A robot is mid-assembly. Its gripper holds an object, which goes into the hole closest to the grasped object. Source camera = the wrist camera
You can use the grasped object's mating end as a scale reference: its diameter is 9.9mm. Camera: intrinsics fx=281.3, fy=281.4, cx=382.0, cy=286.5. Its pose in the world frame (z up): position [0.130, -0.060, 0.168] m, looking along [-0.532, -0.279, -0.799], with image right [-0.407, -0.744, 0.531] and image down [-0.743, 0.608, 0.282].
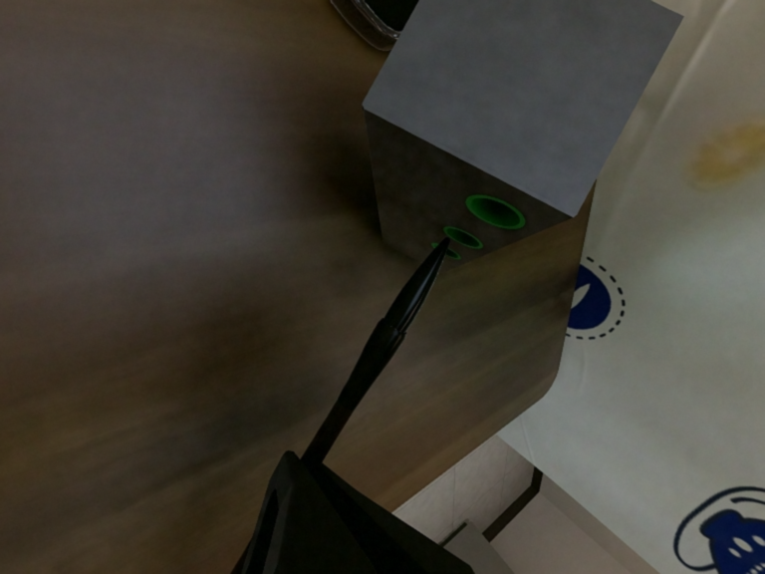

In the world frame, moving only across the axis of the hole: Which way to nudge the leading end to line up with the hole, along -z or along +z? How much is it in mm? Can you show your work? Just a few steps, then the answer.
Move right ≈ 4.4 mm, along [-0.63, -0.32, 0.71]
Move to the far side ≈ -1.9 mm, along [-0.63, -0.32, -0.71]
z: 4.4 × 0.71 + -1.9 × -0.71 = 4.5 mm
So: 4.5 mm +z
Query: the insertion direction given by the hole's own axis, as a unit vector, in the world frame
[0.45, -0.89, 0.00]
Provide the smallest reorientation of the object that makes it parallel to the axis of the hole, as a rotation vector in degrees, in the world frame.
[5, 2, -1]
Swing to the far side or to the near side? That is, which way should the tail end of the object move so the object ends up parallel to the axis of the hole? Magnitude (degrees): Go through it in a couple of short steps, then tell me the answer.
Leading end at [448, 237]
50 mm back along its center line: [377, 352]
If it were straight, that would be at [382, 358]
The difference has a component of 2.3 px to the far side
At about 0.56 px/mm, that's 2.3 / 0.56 = 4.1 mm
Its tail end leans asin(4.1 / 50) = 5° that way, so its leading end points to the near side
So: 5° to the near side
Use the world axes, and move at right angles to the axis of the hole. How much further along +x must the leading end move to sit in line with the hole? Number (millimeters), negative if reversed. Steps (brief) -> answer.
Move right ≈ 4.4 mm, along [-0.63, -0.32, 0.71]
Move to the far side ≈ -1.9 mm, along [-0.63, -0.32, -0.71]
x: 4.4 × -0.63 + -1.9 × -0.63 = -1.6 mm
So: -1.6
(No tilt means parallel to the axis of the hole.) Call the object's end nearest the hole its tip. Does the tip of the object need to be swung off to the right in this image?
No.
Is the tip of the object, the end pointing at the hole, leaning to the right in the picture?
Yes
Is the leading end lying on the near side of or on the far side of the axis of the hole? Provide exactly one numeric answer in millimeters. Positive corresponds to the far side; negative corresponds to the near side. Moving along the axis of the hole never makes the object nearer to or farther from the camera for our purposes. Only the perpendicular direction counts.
1.9
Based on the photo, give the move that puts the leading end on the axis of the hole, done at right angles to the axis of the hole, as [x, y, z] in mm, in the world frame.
[-1.6, -0.8, 4.4]
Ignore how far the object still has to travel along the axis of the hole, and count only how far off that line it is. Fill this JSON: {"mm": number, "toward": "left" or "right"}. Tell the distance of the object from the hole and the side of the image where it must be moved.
{"mm": 4.4, "toward": "right"}
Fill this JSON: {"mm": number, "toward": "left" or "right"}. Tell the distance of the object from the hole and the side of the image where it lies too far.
{"mm": 4.4, "toward": "left"}
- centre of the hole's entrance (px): [462, 237]
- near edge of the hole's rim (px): [465, 233]
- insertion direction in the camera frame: [0.48, -0.88, 0.01]
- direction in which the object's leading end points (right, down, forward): [0.52, -0.85, -0.08]
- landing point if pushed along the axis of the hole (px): [450, 233]
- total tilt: 6°
